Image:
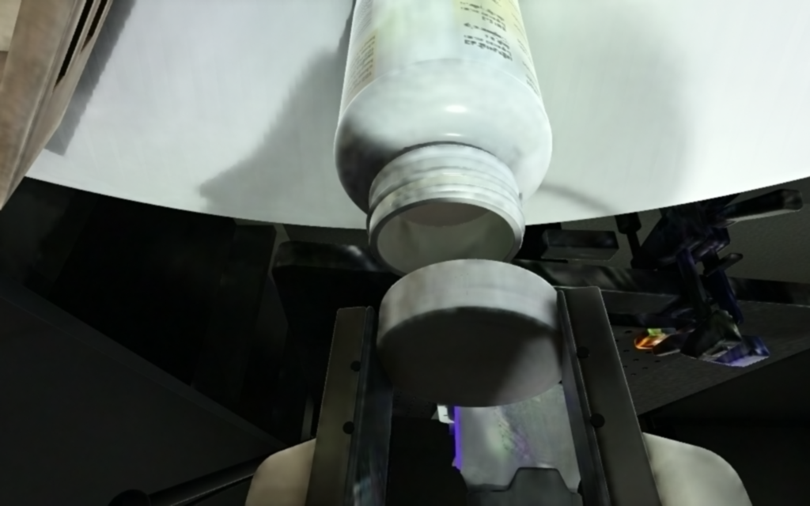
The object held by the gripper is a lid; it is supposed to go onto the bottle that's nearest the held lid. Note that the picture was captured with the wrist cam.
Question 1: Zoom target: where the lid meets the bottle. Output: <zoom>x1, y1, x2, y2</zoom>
<zoom>320, 110, 680, 470</zoom>
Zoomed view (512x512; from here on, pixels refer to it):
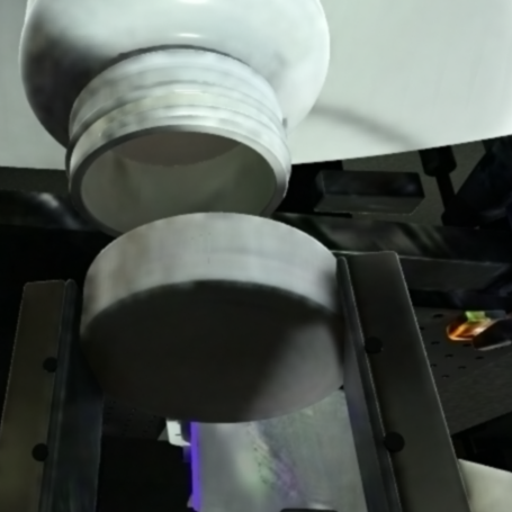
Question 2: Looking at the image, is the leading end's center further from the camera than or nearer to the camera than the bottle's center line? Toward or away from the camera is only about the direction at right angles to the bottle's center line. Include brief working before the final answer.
Leading end at (211,299), bottle at (177,194)
Gap along the axis ≈ 15.7 mm
Pushed straight on, it lands at (205,214)
Its miss has a component of 21.4 px further from the camera
Scale that way ≈ 3.31 px/mm
Offset = 21.4 / 3.31 = 6.5 mm
Answer: further
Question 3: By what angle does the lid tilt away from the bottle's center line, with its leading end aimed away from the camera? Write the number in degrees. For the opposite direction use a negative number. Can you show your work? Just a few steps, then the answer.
If it were straight, the lid would be seen about 65° from end-on
It's seen about 55° from end-on
Its rear end leans 65 - 55 = 10° nearer to the camera, so its leading end points further from the camera
Answer: 10
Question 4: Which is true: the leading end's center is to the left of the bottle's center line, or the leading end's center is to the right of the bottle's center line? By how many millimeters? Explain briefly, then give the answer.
Leading end at (211,299), bottle at (177,194)
Gap along the axis ≈ 15.7 mm
Pushed straight on, it lands at (205,214)
Its miss has a component of 27.0 px to the right
Scale that way ≈ 6.08 px/mm
Offset = 27.0 / 6.08 = 4.4 mm
Answer: 4.4 mm right
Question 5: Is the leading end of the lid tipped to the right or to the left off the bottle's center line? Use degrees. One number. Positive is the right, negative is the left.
2
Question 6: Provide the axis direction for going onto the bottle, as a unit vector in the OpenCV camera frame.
[0.01, -0.83, 0.55]
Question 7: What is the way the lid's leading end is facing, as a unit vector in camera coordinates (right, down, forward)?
[0.07, -0.72, 0.69]
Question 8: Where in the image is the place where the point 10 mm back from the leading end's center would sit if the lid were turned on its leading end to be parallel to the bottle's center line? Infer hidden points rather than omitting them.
(216,361)
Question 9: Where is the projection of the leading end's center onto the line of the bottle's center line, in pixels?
(181,282)
